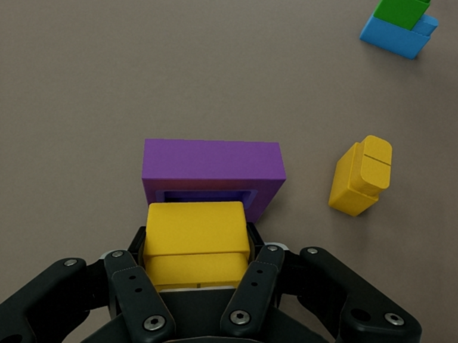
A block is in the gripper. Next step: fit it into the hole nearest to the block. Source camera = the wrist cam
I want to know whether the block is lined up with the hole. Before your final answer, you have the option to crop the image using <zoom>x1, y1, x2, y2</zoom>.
<zoom>110, 140, 300, 330</zoom>
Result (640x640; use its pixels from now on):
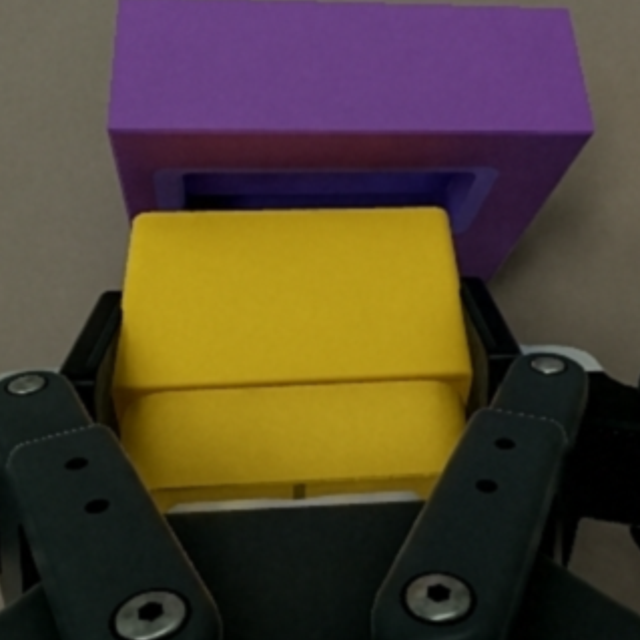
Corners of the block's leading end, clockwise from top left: [131, 211], [449, 205], [432, 300], [146, 309]
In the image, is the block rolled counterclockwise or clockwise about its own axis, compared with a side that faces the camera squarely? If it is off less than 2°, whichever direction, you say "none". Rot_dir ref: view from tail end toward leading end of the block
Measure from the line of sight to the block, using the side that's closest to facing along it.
none
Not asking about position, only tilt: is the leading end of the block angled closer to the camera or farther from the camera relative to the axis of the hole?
Farther
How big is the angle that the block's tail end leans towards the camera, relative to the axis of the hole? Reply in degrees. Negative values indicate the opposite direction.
19
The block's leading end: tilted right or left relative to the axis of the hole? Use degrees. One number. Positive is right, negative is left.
0
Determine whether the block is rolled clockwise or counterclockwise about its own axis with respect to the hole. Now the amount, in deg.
2° counterclockwise
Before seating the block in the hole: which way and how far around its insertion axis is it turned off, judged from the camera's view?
counterclockwise 2°
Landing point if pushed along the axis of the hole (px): [291, 194]
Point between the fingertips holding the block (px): [296, 322]
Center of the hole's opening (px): [325, 204]
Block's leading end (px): [293, 259]
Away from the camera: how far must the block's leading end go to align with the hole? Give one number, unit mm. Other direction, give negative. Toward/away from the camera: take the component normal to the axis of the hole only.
6
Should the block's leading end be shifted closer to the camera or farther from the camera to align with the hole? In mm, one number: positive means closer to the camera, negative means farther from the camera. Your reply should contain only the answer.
-6
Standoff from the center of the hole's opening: 15 mm
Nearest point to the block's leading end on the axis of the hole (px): [328, 267]
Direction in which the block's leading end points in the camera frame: [-0.10, -0.65, 0.76]
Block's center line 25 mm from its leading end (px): [295, 362]
